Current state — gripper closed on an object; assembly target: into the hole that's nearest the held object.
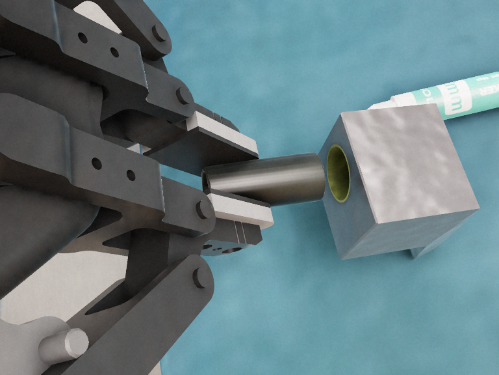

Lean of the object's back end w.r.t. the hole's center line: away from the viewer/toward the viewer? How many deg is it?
toward, 0.7°
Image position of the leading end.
(316, 176)
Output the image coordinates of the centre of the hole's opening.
(337, 173)
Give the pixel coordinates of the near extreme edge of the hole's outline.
(348, 172)
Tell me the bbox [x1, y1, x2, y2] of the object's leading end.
[307, 151, 325, 200]
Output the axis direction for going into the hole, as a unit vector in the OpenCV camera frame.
[0.97, -0.12, 0.22]
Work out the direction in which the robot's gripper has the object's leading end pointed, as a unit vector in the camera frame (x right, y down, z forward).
[0.97, -0.13, 0.23]
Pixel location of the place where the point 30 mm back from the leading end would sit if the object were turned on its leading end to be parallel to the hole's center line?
(232, 186)
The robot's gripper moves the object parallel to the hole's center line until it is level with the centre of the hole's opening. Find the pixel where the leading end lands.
(336, 173)
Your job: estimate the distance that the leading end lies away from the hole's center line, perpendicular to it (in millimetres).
0.9 mm
